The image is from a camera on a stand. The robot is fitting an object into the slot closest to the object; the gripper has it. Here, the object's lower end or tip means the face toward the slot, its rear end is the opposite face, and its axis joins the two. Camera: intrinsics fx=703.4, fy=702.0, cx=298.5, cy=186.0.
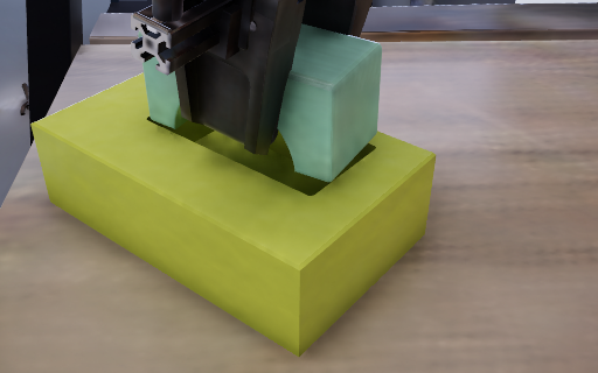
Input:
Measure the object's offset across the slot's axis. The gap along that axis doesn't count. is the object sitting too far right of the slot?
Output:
yes
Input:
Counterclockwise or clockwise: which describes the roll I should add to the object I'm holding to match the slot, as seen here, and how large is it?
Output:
Clockwise, 8°.
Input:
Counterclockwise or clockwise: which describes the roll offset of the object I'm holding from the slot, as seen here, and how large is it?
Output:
Counterclockwise, 8°.
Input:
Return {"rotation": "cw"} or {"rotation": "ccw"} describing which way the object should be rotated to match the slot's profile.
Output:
{"rotation": "cw"}
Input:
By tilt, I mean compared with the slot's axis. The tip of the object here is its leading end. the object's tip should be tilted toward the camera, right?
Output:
yes
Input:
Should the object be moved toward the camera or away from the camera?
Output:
away from the camera
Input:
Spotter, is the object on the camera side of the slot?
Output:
Yes
